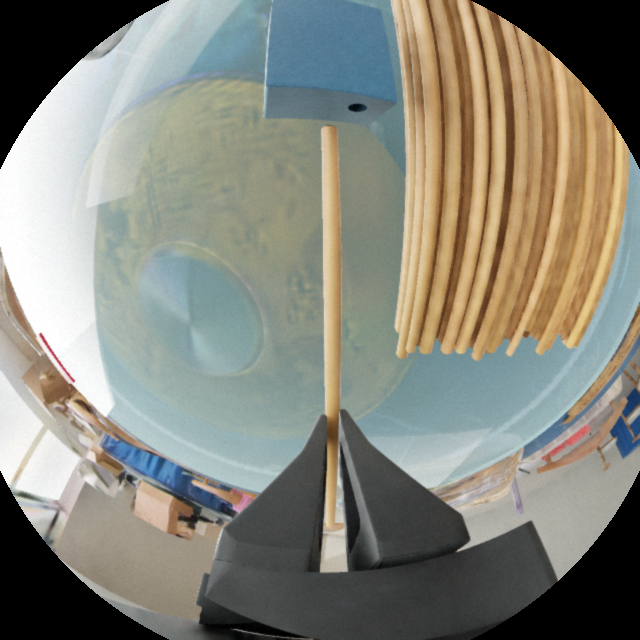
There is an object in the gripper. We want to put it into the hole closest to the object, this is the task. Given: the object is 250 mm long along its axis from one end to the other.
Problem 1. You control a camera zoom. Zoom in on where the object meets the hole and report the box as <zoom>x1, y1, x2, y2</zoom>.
<zoom>250, 60, 370, 180</zoom>
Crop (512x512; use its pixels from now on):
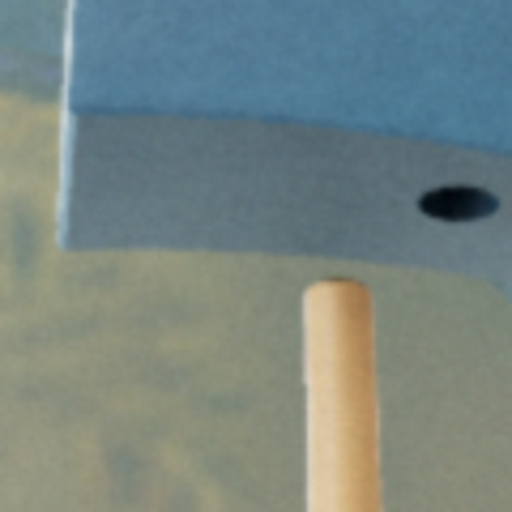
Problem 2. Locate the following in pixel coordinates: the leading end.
(338, 286)
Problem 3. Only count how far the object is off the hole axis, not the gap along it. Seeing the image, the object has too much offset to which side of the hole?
The left
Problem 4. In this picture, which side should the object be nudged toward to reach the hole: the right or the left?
It should be nudged toward the right.
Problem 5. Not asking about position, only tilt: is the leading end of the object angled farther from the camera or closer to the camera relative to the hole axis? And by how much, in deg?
0 deg
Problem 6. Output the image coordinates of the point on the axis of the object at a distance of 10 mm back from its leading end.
(341, 395)
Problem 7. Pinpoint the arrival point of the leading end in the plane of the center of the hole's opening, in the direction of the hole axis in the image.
(335, 202)
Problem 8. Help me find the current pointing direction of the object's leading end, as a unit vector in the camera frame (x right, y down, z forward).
[-0.02, -0.93, -0.36]
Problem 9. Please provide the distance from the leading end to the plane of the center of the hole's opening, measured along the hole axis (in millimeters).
8.3
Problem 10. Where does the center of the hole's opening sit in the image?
(458, 204)
